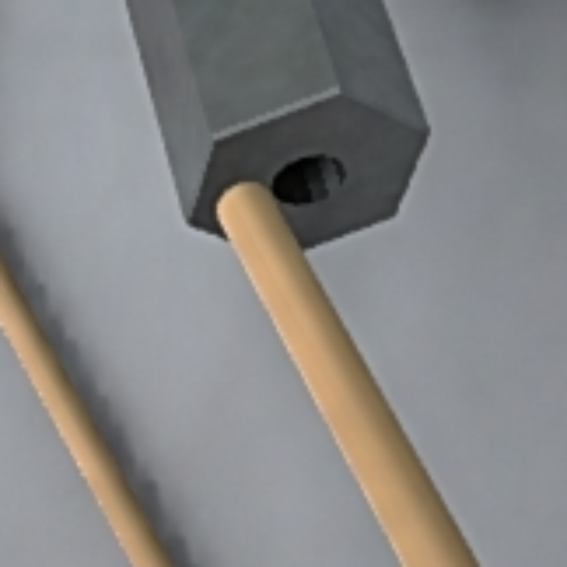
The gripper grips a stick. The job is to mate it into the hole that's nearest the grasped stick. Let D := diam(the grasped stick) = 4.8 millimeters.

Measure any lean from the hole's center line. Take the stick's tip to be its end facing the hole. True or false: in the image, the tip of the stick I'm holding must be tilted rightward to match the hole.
True
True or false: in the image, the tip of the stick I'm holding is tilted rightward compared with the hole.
False
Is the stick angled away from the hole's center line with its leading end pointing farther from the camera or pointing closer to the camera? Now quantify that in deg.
10 deg farther
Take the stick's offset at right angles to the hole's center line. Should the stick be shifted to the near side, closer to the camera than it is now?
No
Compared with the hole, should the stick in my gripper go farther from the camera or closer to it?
It should go farther from the camera.
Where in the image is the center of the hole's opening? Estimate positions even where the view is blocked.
(308, 180)
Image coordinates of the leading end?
(242, 202)
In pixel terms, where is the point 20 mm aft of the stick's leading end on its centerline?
(327, 358)
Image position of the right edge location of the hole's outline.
(346, 169)
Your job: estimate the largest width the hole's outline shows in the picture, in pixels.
77
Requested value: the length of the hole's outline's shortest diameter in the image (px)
46
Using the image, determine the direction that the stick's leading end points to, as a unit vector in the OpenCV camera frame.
[-0.39, -0.63, 0.68]
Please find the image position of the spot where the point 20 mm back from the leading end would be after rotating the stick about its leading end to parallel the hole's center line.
(299, 397)
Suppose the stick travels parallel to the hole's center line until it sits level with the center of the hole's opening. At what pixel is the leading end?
(228, 156)
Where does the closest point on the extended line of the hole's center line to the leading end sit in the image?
(323, 225)
